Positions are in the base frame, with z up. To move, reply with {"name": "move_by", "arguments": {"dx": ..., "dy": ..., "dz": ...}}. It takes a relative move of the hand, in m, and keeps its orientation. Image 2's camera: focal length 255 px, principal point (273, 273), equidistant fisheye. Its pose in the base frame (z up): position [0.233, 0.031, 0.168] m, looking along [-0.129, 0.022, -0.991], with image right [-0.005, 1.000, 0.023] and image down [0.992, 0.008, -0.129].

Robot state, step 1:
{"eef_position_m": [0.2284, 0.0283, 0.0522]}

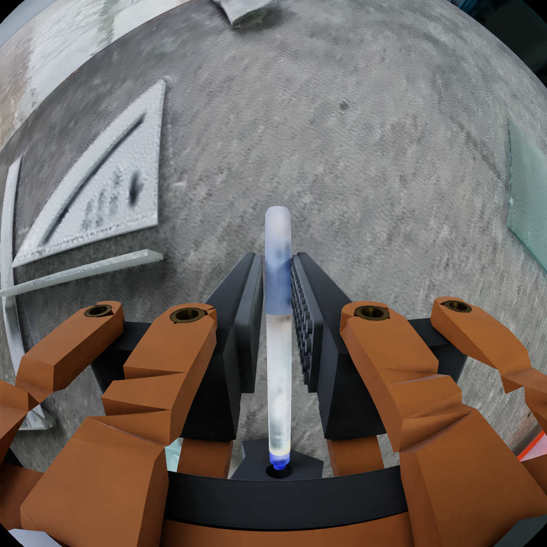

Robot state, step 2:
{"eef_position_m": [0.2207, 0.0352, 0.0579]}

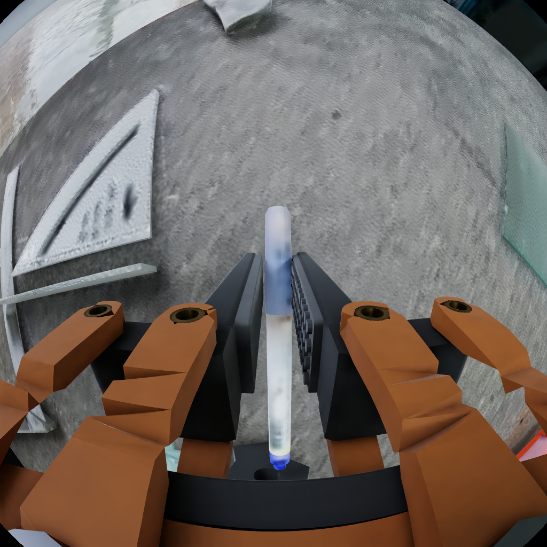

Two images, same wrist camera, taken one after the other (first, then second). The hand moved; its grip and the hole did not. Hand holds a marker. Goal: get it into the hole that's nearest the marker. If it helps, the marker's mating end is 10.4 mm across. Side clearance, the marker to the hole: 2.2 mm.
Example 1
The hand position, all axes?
[0.2207, 0.0352, 0.0579]
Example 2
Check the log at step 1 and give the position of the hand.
[0.2284, 0.0283, 0.0522]
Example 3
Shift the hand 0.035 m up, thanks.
{"name": "move_by", "arguments": {"dx": 0.0000, "dy": 0.0000, "dz": 0.0350}}
